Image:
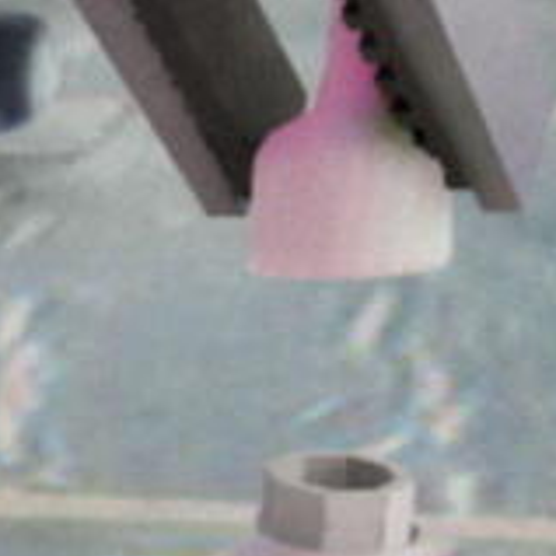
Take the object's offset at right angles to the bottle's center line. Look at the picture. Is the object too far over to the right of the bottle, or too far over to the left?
left

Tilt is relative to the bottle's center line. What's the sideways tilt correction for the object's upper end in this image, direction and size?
Right, 2.4°

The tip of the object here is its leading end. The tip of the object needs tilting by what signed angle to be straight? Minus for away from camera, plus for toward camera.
-4.6°

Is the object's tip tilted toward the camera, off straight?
Yes.

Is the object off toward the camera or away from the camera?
toward the camera
